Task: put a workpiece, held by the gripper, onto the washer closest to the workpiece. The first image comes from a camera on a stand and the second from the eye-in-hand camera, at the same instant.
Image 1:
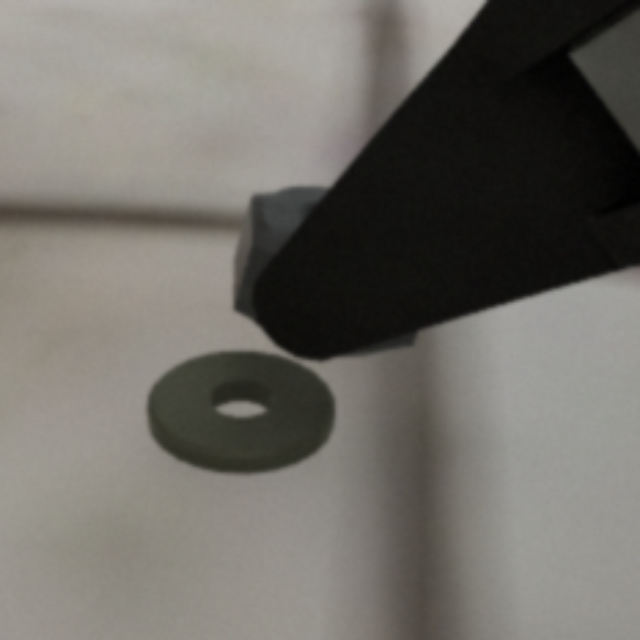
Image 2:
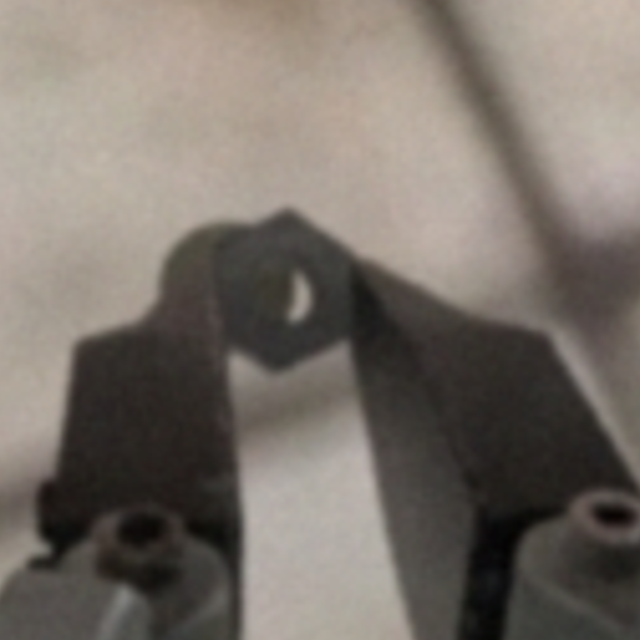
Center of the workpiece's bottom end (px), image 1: (319, 309)
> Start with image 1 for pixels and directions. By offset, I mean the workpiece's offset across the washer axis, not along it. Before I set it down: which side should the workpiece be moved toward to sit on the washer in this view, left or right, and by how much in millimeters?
Left, 6.1 millimeters
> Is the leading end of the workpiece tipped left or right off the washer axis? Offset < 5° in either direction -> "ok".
Left
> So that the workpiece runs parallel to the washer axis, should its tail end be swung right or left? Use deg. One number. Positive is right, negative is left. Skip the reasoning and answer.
-12
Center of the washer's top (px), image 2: (227, 283)
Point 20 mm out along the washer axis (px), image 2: (223, 216)
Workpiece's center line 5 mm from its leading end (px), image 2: (281, 292)
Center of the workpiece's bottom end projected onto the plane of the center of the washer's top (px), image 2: (276, 318)
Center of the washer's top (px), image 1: (241, 398)
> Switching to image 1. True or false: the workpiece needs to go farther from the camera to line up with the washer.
False
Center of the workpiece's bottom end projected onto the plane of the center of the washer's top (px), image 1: (313, 378)
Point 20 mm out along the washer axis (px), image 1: (250, 181)
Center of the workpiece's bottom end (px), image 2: (277, 298)
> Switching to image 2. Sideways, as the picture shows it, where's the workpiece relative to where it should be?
Too far right
